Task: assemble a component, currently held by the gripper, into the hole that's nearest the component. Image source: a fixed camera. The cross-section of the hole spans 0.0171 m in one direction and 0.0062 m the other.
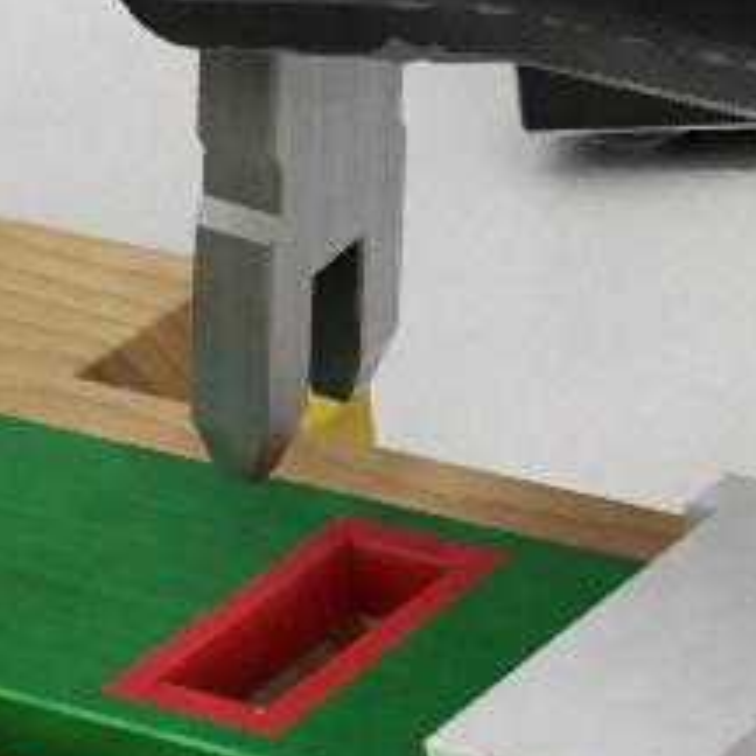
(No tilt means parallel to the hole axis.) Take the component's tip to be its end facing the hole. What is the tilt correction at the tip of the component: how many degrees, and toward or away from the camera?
5° toward the camera
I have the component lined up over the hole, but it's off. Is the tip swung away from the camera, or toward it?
Away from the camera.
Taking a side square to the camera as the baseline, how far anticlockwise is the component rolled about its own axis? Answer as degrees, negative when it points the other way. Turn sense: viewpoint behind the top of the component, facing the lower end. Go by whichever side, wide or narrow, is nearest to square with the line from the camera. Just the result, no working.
-28
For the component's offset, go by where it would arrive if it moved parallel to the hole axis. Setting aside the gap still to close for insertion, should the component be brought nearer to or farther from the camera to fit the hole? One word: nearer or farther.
nearer
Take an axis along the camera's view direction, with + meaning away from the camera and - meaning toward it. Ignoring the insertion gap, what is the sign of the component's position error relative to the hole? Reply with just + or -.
+
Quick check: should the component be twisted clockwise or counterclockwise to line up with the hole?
clockwise
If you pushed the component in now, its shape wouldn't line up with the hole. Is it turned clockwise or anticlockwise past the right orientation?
It's turned anticlockwise past it.
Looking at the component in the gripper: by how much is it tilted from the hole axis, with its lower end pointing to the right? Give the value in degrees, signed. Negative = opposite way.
-7
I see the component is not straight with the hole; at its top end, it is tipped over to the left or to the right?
It is tipped to the right.
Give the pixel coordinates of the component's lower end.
[294, 432]
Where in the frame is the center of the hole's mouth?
[309, 621]
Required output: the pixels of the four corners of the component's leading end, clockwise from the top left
[206, 480], [329, 371], [380, 386], [258, 496]
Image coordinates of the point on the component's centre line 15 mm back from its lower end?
[301, 203]
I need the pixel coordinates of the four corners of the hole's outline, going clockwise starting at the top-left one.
[169, 678], [353, 543], [446, 565], [264, 702]
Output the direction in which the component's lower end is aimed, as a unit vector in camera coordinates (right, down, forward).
[-0.05, 0.88, 0.48]
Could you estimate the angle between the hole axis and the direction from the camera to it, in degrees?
62°
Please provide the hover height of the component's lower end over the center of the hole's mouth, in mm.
6.1 mm
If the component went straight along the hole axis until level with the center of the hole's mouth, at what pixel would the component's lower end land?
[305, 526]
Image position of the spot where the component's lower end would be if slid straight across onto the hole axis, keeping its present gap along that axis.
[298, 524]
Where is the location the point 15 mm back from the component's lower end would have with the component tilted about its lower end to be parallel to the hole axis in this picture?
[266, 194]
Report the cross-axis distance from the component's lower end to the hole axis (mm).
11.7 mm
